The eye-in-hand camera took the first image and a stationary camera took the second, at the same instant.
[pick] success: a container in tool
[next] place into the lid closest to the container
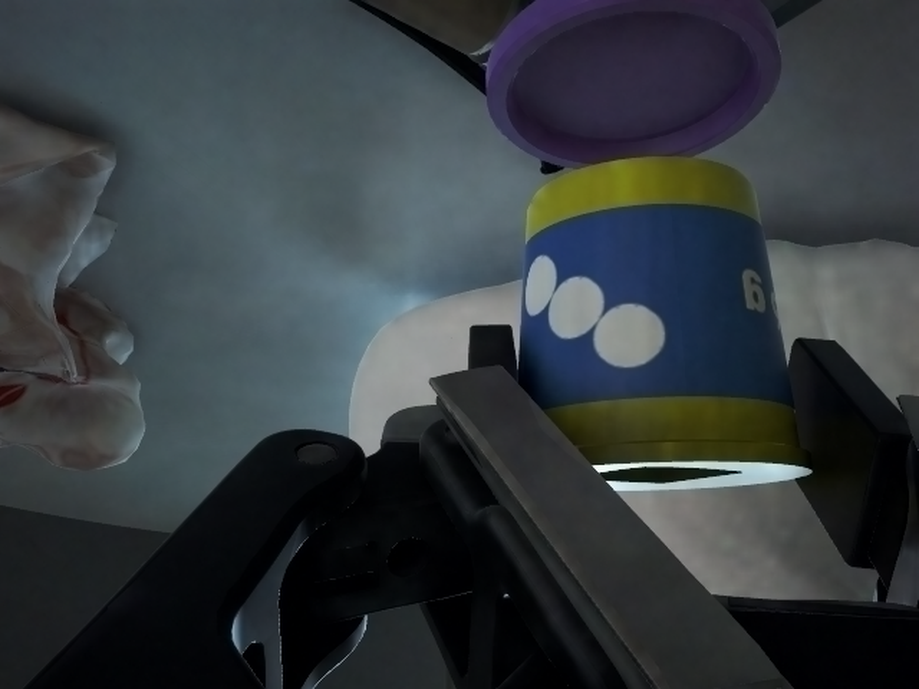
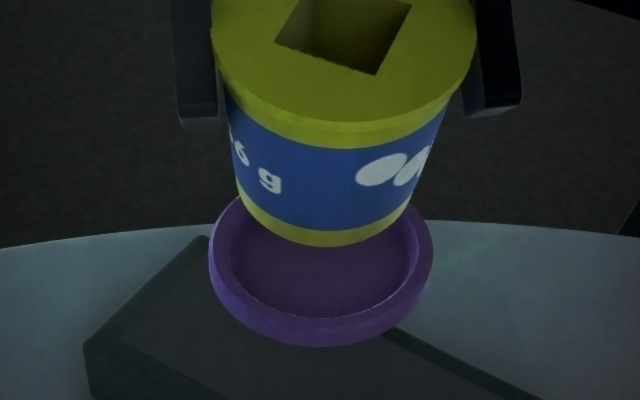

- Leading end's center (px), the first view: [638, 200]
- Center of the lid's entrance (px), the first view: [630, 96]
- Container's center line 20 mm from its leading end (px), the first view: [644, 314]
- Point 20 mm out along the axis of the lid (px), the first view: [637, 193]
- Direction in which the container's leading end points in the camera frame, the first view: [-0.01, -0.97, 0.23]
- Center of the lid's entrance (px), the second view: [320, 242]
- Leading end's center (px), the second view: [325, 177]
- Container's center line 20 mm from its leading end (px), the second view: [331, 114]
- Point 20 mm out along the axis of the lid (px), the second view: [323, 178]
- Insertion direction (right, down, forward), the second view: [-0.03, 0.72, 0.70]
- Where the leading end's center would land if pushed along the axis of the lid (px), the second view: [322, 244]
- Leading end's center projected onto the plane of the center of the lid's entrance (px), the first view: [631, 98]
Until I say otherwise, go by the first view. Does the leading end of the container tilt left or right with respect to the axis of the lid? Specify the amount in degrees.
1.1° right
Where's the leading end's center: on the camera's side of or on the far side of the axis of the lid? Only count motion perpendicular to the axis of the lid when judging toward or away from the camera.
Far side
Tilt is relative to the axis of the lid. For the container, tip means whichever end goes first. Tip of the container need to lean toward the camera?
No
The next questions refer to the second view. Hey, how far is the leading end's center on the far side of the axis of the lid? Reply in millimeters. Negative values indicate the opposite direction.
-0.6
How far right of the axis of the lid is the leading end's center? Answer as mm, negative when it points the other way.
+0.3
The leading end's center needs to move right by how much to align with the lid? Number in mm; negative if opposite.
-0.3
